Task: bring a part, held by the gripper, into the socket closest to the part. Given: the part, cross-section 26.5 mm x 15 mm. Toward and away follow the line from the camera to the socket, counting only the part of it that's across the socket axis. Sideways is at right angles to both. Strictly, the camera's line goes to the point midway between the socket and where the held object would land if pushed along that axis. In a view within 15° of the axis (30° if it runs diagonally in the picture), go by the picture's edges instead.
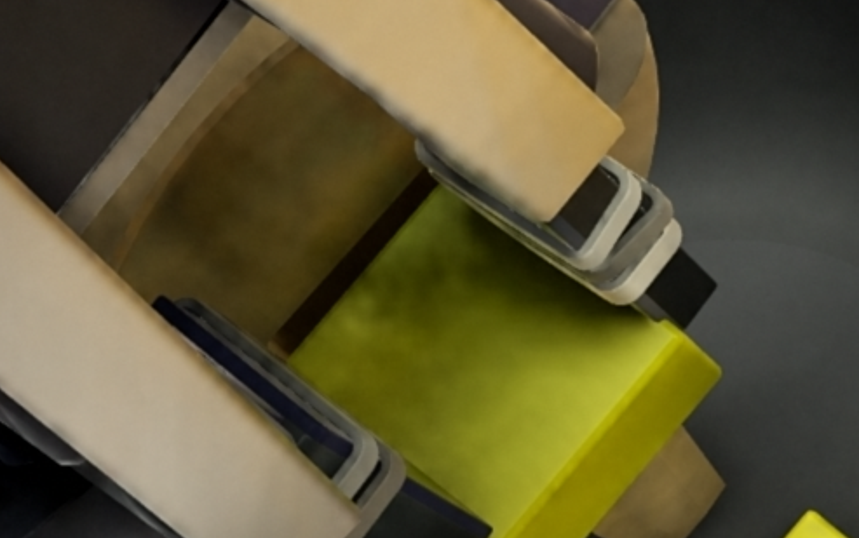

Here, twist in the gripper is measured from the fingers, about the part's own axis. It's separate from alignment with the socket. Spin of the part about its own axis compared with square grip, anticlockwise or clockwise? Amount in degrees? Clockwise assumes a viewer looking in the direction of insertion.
0°
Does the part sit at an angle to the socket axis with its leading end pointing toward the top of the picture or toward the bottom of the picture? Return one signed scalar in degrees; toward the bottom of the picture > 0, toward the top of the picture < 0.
0
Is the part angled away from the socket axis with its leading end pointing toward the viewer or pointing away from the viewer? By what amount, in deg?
Toward, 7°
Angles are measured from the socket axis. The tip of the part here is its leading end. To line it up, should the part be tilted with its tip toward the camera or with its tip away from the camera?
Tilt it 7° with its tip away from the camera.
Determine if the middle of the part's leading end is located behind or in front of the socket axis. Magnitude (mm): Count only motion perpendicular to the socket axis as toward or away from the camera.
In front, 1.5 mm
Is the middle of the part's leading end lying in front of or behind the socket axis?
In front
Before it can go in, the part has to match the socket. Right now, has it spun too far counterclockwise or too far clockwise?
counterclockwise
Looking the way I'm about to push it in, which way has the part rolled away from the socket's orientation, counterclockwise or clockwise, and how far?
Counterclockwise, 2°.
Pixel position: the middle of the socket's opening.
[395, 269]
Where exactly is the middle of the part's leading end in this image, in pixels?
[401, 277]
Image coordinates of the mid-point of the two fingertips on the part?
[525, 384]
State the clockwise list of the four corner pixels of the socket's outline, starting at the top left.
[454, 133], [517, 198], [338, 399], [264, 345]
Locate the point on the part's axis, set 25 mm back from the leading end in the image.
[581, 432]
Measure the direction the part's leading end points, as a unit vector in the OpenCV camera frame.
[-0.74, -0.59, 0.33]
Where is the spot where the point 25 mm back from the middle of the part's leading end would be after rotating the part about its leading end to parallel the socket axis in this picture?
[570, 423]
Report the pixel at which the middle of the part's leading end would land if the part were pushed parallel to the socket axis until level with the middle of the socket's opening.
[387, 265]
